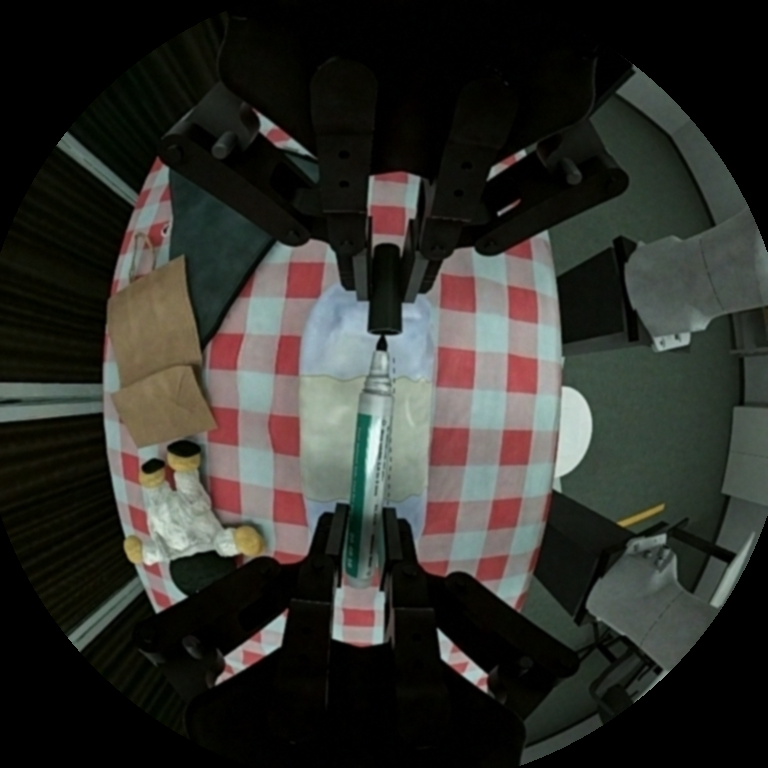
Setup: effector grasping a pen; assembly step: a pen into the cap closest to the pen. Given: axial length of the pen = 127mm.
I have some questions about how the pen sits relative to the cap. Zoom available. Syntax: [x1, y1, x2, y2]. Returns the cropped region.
[330, 310, 430, 410]
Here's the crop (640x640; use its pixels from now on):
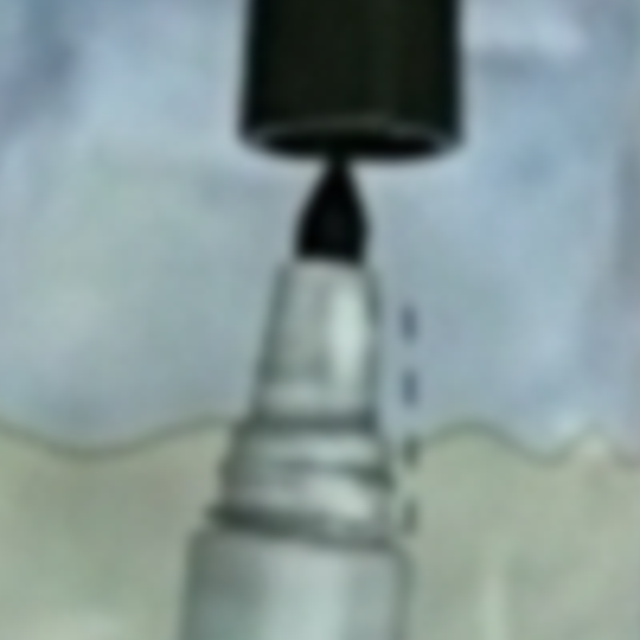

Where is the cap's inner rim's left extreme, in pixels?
(261, 143)

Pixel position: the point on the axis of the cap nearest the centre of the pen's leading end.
(350, 168)

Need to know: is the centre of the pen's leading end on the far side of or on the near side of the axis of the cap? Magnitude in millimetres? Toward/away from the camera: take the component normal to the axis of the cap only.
Can't tell exactly from this view: probably between 9 mm to the near side and 2 mm to the far side. A closer look or another angle would help.

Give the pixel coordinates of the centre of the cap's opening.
(350, 145)

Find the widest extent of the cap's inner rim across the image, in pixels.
176

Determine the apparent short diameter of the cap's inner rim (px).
33

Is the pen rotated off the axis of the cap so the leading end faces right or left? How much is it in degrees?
4 degrees right

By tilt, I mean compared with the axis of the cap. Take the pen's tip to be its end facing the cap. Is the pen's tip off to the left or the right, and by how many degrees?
The right, 4°

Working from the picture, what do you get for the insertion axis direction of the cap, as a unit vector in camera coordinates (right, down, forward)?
[0.02, -1.00, 0.01]

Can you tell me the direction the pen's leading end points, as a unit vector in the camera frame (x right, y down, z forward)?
[0.10, -0.99, 0.03]

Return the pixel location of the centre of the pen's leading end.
(339, 164)

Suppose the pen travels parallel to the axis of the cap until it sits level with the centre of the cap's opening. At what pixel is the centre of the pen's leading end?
(340, 140)

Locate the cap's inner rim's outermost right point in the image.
(439, 148)

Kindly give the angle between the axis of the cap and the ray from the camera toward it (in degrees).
79

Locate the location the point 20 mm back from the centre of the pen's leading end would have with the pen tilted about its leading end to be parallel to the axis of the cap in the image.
(332, 446)

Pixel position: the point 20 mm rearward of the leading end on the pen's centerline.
(310, 445)
